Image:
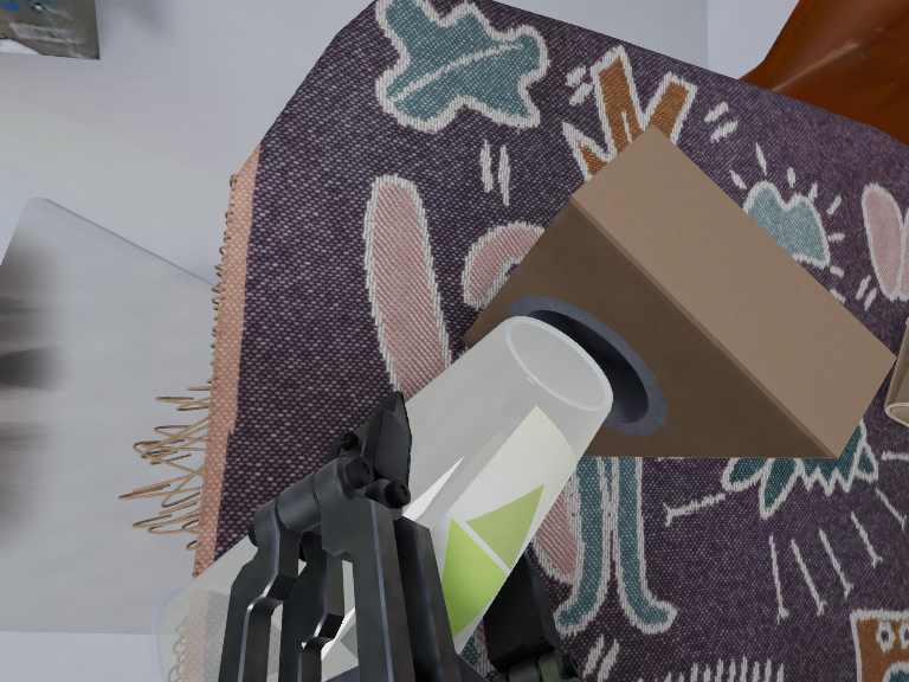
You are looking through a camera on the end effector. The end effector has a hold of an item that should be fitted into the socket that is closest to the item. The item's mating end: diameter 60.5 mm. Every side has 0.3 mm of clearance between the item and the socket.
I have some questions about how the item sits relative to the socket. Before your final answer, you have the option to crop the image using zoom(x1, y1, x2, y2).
zoom(330, 180, 700, 550)
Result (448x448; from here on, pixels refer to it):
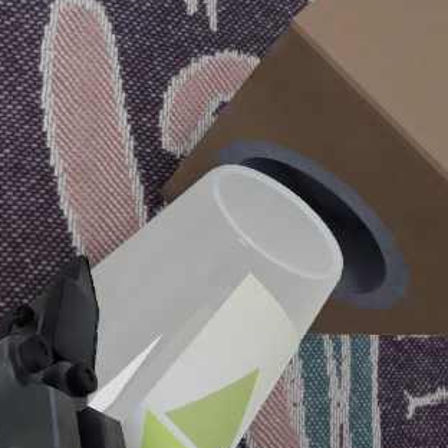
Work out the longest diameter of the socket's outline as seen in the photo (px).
189 px
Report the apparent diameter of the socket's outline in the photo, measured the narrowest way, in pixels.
83 px
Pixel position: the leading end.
(272, 218)
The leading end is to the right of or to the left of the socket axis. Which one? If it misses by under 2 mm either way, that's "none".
Left
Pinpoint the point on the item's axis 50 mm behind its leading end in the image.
(178, 329)
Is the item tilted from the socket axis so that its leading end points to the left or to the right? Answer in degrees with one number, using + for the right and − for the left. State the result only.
-3
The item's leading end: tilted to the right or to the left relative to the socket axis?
Left
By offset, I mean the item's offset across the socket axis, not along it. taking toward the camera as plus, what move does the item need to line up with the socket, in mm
+2.3 mm
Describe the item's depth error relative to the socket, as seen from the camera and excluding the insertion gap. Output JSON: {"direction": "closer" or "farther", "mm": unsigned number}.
{"direction": "farther", "mm": 2.3}
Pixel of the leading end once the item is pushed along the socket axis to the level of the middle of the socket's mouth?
(278, 212)
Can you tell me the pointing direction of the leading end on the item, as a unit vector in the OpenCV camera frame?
[0.66, -0.69, 0.31]
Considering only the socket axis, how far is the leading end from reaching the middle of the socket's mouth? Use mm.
3.3 mm
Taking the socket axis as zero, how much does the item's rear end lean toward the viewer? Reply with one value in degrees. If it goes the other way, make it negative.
-1
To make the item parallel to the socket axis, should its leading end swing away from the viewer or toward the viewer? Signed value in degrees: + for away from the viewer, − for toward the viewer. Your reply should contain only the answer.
1
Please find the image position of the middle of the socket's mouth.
(300, 227)
